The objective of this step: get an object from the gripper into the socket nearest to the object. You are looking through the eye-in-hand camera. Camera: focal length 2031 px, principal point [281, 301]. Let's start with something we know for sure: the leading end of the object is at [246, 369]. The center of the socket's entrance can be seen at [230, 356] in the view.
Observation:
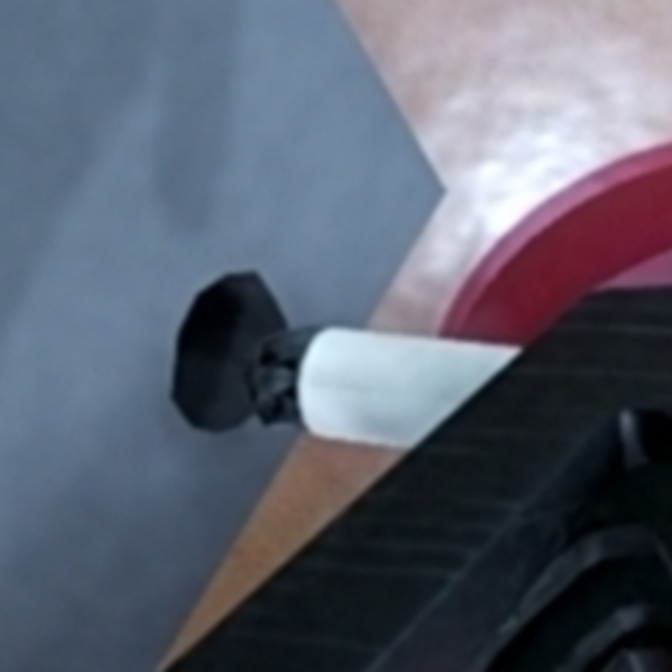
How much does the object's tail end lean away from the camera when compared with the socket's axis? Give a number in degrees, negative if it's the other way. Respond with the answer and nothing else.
10

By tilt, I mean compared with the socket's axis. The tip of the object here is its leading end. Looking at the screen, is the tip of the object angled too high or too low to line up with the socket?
Too low

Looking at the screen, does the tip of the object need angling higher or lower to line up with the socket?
Higher

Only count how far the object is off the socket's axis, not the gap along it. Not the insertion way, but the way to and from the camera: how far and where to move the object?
5.1 mm farther from the camera

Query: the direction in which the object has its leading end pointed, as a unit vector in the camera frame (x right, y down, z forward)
[-0.88, -0.09, 0.47]

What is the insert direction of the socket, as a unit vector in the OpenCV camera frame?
[-0.76, -0.17, 0.63]

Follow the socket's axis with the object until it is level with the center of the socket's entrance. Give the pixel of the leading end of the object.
[179, 352]
